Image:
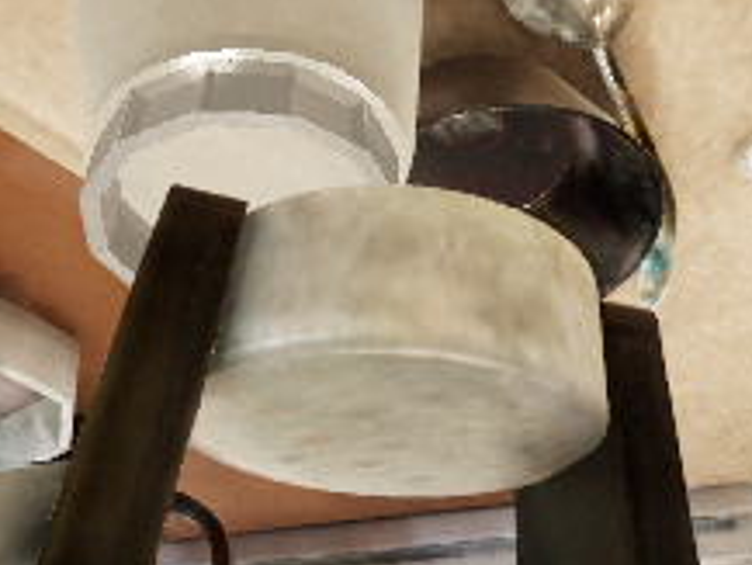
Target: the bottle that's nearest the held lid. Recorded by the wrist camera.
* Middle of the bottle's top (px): (247, 229)
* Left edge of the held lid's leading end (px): (205, 270)
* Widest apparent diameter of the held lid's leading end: 391 px
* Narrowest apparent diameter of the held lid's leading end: 185 px
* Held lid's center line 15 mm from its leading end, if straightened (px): (413, 421)
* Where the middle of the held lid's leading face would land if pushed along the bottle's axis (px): (394, 221)
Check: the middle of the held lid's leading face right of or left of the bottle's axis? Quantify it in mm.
Right, 16.6 mm
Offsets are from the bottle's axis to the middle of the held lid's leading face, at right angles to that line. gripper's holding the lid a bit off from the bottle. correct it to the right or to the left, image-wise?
to the left
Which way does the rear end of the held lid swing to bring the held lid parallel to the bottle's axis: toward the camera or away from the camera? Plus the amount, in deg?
Toward, 10 degrees
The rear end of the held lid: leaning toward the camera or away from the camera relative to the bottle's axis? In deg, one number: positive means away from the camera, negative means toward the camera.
+10
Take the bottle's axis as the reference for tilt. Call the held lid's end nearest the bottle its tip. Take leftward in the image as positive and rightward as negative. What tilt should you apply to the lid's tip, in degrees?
8°
